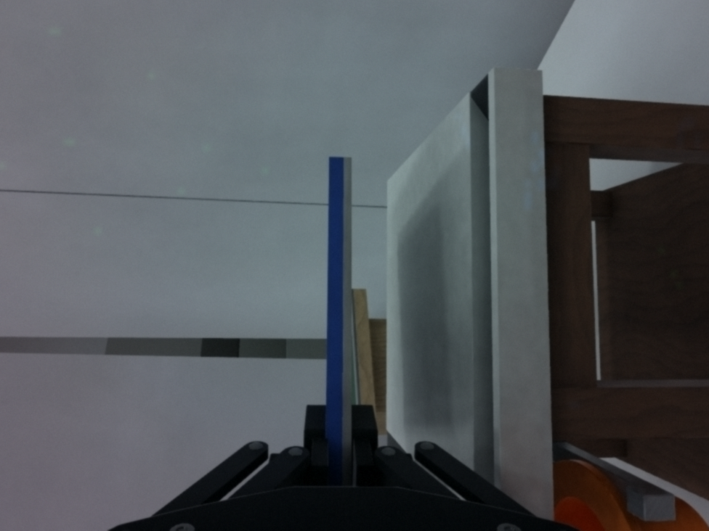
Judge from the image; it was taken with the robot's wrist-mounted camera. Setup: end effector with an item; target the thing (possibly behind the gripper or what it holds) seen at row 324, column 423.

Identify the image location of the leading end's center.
[345, 340]
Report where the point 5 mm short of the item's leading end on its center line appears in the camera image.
[332, 340]
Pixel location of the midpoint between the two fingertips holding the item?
[338, 426]
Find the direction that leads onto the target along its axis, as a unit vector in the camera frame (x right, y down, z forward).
[0.99, 0.02, 0.12]
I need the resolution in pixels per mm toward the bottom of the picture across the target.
2.6
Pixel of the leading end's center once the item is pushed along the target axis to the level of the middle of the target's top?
[427, 340]
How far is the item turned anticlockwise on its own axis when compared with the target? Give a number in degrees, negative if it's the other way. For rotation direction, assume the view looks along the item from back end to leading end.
10
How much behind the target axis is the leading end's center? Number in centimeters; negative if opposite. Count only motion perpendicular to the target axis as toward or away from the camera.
-0.6
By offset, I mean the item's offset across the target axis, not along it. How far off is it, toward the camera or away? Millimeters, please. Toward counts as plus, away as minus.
+6 mm
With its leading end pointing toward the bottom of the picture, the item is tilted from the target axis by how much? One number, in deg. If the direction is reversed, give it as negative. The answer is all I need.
0
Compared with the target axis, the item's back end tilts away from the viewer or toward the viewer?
away
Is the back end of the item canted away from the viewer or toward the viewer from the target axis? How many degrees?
away, 6 deg
